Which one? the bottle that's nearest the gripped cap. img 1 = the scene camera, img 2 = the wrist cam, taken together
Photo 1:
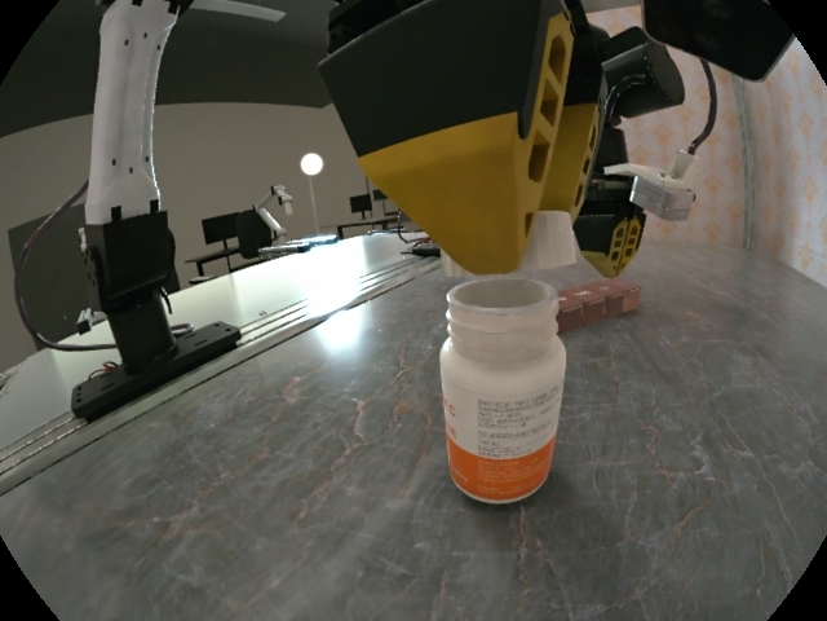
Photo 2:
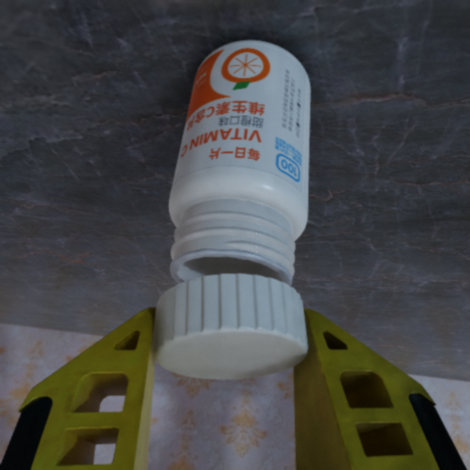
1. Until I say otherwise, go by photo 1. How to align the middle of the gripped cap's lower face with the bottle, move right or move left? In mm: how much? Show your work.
Leading end at (509, 267), bottle at (501, 291)
Gap along the axis ≈ 7.7 mm
Pushed straight on, it lands at (510, 291)
Its miss has a component of 8.8 px right
Scale that way ≈ 3.1 px/mm
Offset = 8.8 / 3.1 = 2.8 mm
=> left, 2.8 mm
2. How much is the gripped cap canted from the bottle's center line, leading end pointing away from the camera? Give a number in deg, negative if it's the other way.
-9
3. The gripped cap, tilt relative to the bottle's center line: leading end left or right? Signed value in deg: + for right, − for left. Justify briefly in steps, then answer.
Leading end at (509, 267)
10 mm back along its center line: (505, 235)
If it were straight, that would be at (508, 235)
The difference has a component of 2.3 px left
At about 3.21 px/mm, that's 2.3 / 3.21 = 0.7 mm
Its tail end leans asin(0.7 / 10) = 4° that way, so its leading end points right
=> +4
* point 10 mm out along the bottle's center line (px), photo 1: (500, 260)
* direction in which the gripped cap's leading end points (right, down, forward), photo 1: [0.14, 0.98, 0.16]
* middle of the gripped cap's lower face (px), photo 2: (229, 308)
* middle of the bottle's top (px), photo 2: (230, 279)
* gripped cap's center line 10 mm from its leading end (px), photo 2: (230, 341)
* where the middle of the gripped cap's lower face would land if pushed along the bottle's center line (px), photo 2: (232, 283)
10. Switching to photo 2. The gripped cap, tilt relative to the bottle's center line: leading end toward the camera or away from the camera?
away
